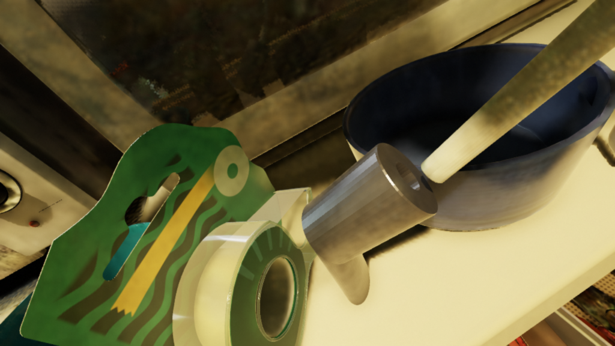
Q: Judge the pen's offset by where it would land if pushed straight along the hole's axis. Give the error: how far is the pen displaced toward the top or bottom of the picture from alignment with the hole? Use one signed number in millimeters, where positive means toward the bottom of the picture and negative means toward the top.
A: +3.2 mm
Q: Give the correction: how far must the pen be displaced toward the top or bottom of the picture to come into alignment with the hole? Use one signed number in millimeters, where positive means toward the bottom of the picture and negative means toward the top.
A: -3.2 mm
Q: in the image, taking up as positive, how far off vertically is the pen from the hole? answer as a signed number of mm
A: -3.2 mm
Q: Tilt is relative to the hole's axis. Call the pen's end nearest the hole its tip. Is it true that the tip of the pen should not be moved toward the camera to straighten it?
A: No
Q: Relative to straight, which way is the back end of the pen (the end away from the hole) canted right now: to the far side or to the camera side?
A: Camera side
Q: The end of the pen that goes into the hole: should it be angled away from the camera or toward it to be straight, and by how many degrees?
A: Toward the camera, 13°
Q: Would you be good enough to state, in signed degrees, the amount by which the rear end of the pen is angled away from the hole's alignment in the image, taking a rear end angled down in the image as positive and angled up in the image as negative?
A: -7°
